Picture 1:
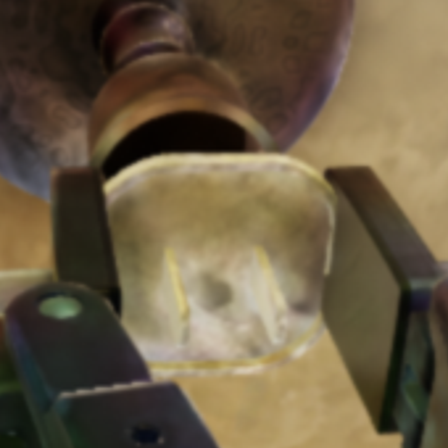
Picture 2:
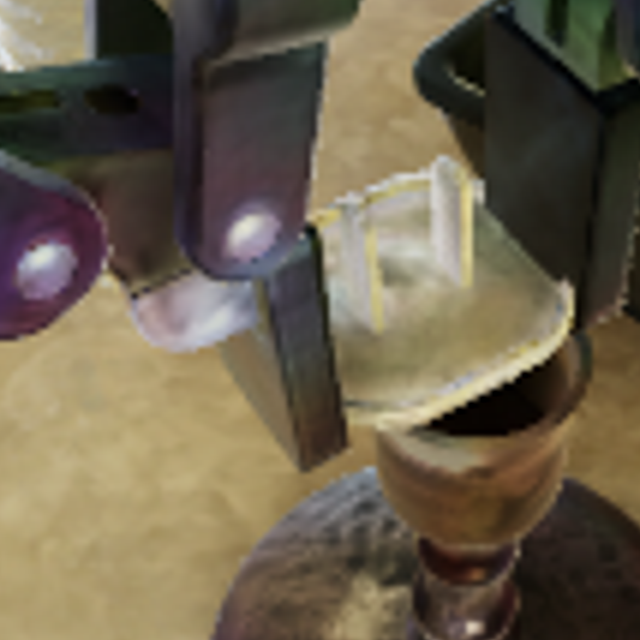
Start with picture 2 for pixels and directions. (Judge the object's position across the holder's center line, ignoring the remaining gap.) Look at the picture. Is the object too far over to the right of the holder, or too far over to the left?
left
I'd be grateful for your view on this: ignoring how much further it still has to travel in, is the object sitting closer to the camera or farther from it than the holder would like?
farther
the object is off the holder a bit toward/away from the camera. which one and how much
away, 5 mm
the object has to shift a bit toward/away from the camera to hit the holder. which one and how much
toward, 5 mm
